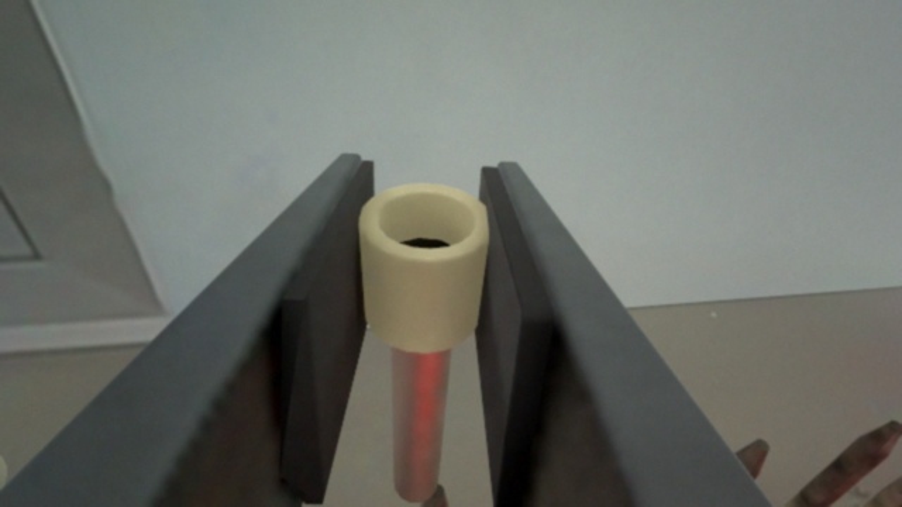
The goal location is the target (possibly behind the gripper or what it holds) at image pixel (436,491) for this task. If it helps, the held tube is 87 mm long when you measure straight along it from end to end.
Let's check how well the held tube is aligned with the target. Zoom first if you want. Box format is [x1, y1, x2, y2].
[370, 357, 520, 507]
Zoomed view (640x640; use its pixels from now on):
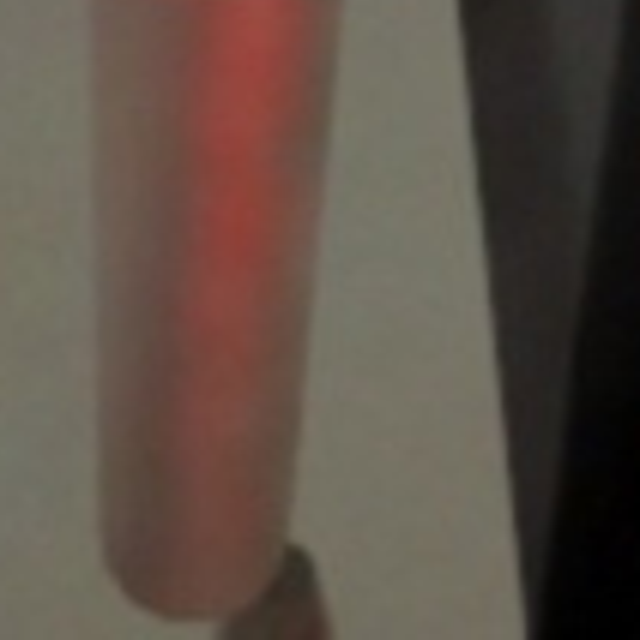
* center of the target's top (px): (283, 572)
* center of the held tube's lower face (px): (195, 525)
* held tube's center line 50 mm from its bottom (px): (215, 27)
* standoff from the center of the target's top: 2 mm
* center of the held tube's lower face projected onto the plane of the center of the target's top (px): (194, 541)
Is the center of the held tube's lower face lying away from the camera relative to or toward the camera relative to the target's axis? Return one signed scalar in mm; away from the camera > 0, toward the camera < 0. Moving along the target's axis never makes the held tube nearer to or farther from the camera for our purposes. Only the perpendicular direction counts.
2
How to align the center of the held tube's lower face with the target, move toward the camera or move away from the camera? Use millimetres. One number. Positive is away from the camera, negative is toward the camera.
-2
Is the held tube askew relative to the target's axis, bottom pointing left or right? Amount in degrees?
right, 0.2°
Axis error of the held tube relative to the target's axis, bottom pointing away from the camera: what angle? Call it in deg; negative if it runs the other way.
0.8
